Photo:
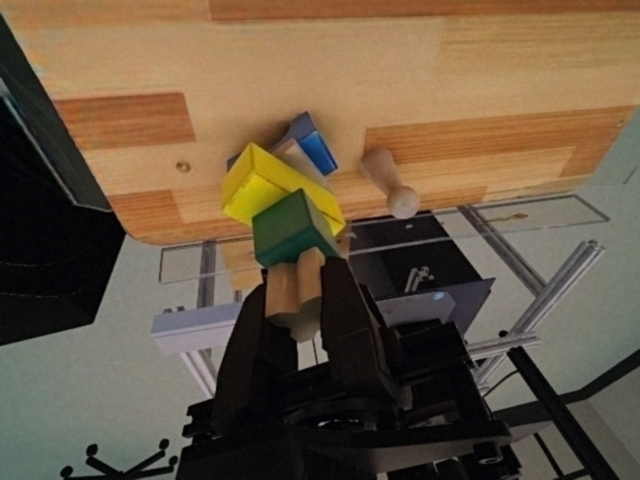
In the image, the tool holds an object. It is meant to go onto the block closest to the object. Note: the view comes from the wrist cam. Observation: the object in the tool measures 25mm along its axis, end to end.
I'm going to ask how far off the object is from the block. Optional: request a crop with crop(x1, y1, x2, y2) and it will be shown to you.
crop(230, 190, 390, 350)
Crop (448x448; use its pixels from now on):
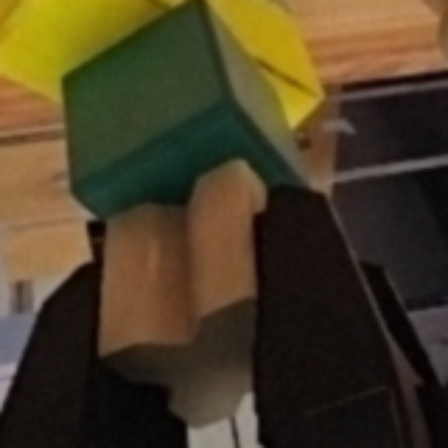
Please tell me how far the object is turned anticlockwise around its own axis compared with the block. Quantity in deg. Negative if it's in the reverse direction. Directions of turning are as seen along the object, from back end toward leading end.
1
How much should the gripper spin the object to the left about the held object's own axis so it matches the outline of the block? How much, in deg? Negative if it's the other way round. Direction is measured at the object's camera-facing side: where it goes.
-1
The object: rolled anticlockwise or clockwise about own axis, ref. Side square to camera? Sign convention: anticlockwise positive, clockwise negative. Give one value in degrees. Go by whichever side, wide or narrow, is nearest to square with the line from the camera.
31
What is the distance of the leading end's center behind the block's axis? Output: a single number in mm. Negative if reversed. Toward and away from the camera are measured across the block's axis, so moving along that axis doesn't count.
4.2
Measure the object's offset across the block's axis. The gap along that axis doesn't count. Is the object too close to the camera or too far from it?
Too far
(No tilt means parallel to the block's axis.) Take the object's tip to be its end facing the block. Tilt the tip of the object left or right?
Left
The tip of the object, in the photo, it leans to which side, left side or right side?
right
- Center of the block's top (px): (199, 201)
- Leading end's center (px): (214, 232)
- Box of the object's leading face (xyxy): [103, 154, 318, 297]
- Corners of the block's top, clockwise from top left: (66, 197), (234, 100), (320, 204), (171, 284)
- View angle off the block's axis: 48 degrees
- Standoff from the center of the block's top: 3.3 mm
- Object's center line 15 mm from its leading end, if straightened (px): (232, 308)
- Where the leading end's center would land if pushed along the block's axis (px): (210, 216)
